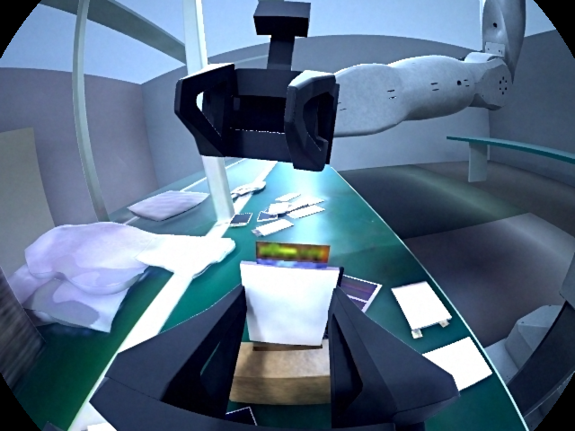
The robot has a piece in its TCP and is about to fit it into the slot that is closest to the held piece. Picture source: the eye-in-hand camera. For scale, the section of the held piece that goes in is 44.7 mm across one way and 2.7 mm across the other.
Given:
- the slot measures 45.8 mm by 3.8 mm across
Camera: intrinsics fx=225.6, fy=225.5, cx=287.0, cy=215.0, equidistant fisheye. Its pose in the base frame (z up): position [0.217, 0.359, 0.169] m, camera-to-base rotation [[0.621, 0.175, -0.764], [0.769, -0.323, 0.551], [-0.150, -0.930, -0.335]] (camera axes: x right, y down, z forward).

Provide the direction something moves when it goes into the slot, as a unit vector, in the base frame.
[0.00, 0.00, -1.00]
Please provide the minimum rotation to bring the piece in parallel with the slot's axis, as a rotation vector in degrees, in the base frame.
[5, -12, 0]
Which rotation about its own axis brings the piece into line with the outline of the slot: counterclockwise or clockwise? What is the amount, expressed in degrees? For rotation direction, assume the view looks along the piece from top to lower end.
0°
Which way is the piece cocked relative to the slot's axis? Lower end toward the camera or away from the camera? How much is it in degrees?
away, 9°
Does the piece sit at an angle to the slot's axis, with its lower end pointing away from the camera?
yes
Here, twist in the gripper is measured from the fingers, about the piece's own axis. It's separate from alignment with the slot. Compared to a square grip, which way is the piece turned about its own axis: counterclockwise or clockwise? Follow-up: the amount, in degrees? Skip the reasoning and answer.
0°
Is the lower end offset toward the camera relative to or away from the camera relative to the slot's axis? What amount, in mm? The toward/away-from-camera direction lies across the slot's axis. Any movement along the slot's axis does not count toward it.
0 mm
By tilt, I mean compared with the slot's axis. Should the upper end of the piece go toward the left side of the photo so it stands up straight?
Yes
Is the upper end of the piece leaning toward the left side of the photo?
No
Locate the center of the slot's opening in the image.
(286, 348)
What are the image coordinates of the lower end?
(285, 342)
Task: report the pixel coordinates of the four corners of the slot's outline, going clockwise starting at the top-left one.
(253, 346), (322, 344), (322, 348), (252, 350)
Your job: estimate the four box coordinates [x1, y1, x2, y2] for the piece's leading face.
[249, 337, 320, 345]
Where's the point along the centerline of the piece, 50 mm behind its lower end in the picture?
(289, 288)
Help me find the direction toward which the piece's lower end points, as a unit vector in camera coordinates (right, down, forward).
[-0.05, 0.90, 0.44]
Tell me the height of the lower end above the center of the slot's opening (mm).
7 mm
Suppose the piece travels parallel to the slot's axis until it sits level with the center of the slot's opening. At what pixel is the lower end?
(286, 348)
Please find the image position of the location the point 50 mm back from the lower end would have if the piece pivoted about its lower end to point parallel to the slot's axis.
(269, 281)
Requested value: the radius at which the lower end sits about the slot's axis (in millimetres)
0 mm
